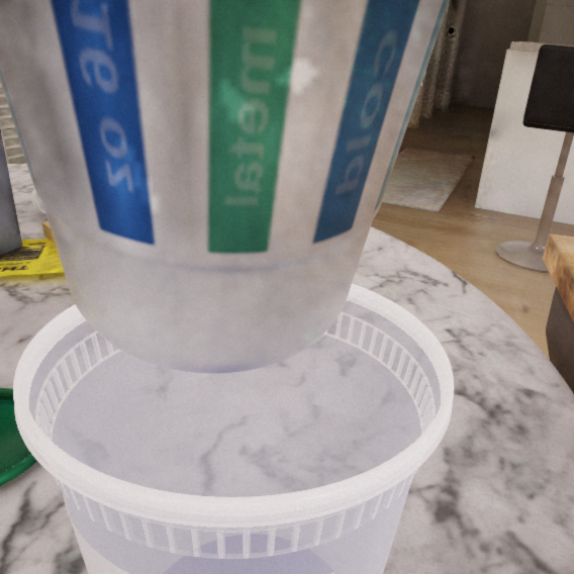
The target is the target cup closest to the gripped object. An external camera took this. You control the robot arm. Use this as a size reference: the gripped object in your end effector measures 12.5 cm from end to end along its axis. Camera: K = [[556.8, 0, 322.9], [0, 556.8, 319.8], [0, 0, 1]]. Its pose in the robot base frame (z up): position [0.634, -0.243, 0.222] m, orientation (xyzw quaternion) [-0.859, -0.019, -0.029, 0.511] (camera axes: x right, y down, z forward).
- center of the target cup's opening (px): (246, 347)
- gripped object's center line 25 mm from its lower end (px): (217, 197)
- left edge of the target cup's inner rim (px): (33, 351)
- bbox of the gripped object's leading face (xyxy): [81, 214, 338, 377]
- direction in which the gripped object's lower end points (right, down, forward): [-0.14, 0.74, 0.66]
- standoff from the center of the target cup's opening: 20.5 mm
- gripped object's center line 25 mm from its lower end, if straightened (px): (213, 186)
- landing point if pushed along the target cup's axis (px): (217, 350)
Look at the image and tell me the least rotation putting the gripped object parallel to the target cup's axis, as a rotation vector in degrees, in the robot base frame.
[-13, -4, 0]
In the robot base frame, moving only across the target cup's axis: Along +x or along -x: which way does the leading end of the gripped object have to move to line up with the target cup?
+x
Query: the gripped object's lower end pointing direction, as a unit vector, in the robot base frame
[-0.07, 0.23, -0.97]
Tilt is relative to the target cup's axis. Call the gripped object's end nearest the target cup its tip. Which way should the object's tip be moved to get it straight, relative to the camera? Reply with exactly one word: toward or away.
toward
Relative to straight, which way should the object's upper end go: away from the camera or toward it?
Its upper end should go away from the camera.
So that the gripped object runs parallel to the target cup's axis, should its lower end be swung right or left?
right
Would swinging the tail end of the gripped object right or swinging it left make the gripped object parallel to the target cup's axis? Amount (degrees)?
2.3° left
